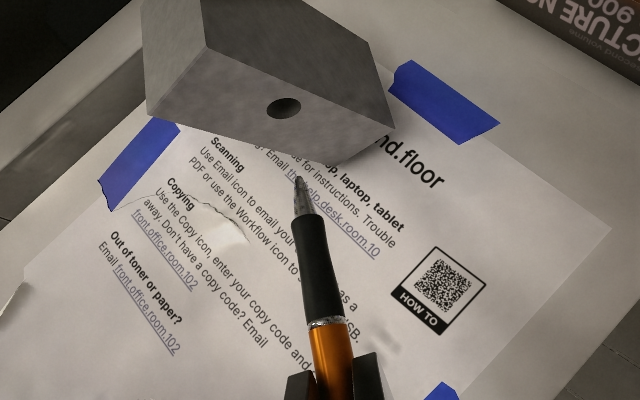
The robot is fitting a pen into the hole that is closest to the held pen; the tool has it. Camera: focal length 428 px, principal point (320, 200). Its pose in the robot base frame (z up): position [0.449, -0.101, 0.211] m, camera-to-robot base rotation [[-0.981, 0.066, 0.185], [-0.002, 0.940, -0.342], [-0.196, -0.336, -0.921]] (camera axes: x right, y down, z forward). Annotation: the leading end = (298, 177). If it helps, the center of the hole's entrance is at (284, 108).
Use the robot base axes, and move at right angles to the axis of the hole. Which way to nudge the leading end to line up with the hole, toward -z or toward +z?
-z
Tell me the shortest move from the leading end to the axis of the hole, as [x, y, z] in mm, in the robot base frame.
[0.7, 0.1, -3.8]
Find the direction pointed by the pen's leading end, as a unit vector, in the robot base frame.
[0.21, -0.97, -0.11]
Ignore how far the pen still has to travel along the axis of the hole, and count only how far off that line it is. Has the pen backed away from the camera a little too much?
No
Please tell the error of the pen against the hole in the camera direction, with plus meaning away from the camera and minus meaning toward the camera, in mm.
-4 mm
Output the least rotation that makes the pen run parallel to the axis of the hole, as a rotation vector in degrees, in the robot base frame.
[-6, -1, 0]
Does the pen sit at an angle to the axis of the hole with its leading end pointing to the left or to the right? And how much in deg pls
1 degree right
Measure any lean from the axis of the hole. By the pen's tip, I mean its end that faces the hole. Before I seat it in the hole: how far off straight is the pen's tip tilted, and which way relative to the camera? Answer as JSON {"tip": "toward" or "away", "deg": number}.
{"tip": "away", "deg": 6}
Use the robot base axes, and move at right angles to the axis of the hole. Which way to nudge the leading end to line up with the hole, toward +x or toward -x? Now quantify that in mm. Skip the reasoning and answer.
1 mm +x
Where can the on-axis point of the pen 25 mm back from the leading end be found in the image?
(310, 238)
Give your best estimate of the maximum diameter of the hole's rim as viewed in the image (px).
35
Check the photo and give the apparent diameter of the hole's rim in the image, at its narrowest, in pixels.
21
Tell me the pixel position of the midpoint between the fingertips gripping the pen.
(344, 396)
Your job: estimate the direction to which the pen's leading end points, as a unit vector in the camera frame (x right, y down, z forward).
[-0.19, -0.86, 0.47]
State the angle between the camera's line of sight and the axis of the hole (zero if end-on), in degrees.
55
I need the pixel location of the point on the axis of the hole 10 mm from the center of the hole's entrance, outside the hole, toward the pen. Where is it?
(288, 129)
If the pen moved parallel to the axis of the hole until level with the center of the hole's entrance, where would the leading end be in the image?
(283, 103)
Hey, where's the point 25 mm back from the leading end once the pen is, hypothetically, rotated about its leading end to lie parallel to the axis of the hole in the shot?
(311, 241)
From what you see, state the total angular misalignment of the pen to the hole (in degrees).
6
